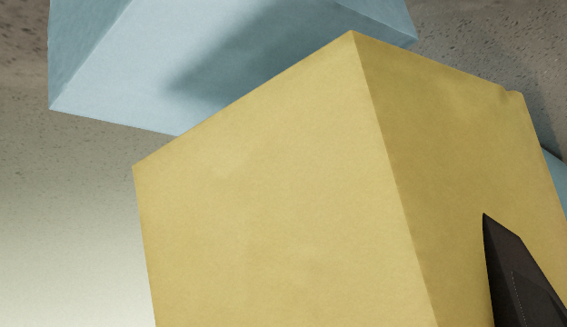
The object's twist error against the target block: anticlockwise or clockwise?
The twist error is clockwise.

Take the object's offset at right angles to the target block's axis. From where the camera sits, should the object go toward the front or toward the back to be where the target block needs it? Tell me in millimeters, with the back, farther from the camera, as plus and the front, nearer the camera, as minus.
+2 mm

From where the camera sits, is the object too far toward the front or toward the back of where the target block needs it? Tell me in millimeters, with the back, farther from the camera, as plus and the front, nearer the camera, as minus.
-2 mm

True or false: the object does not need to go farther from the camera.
False

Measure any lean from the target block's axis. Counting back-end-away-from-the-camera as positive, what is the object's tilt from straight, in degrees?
8 degrees

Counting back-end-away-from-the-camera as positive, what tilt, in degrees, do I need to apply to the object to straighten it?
-8 degrees

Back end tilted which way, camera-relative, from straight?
Away from the camera.

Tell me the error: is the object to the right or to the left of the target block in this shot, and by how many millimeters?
To the right, 18 millimeters

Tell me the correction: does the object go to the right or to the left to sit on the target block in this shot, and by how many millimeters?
To the left, 18 millimeters
